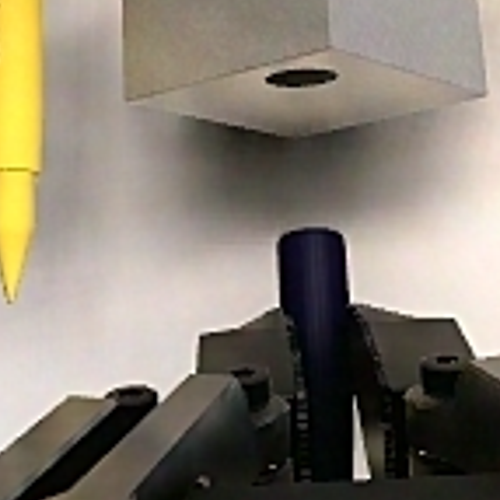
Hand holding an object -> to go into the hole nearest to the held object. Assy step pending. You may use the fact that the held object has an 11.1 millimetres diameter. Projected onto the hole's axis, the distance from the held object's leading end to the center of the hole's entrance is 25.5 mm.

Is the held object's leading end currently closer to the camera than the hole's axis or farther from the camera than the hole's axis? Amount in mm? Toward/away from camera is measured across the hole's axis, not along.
Unclear from this view: probably between 6.0 mm closer and 5.0 mm farther. I'd look again from closer, or from another side.
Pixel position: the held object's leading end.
(310, 237)
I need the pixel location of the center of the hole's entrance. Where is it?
(301, 78)
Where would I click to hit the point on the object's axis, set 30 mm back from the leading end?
(322, 433)
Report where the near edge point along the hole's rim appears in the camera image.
(300, 68)
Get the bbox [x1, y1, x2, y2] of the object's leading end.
[275, 226, 344, 247]
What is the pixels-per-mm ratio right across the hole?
6.1
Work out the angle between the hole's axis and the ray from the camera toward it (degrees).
75.7 deg
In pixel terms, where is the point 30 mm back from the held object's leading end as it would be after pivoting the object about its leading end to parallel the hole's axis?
(323, 435)
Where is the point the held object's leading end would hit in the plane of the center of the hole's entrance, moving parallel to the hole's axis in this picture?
(299, 82)
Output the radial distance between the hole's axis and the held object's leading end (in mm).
3.1 mm
